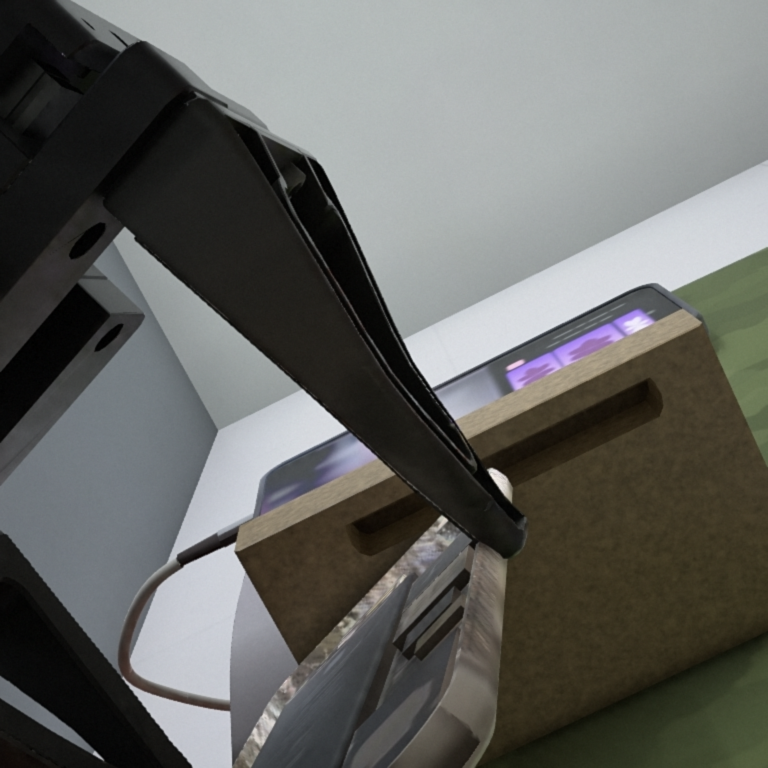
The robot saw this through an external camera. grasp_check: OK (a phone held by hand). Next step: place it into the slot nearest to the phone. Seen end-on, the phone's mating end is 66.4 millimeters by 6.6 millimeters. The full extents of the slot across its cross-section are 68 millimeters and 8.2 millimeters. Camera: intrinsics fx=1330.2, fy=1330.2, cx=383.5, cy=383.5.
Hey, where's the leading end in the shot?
[393, 586]
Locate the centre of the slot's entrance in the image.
[504, 469]
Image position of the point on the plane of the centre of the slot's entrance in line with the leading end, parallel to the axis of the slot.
[393, 582]
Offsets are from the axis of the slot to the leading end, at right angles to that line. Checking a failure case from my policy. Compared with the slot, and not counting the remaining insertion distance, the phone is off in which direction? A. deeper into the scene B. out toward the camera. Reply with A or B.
A
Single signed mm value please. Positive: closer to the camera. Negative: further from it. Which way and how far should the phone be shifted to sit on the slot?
18.2
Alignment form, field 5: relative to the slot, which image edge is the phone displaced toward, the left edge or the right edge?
Left edge
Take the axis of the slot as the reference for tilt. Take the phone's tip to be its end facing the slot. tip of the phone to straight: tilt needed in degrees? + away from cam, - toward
-9°
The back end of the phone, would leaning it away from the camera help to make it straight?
Yes
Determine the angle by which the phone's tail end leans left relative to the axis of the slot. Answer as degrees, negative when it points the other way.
+6
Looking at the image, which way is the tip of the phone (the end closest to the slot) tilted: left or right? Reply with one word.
right
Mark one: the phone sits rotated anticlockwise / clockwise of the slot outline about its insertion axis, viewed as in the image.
anticlockwise
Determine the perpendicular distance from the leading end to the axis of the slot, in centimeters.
3.22 cm
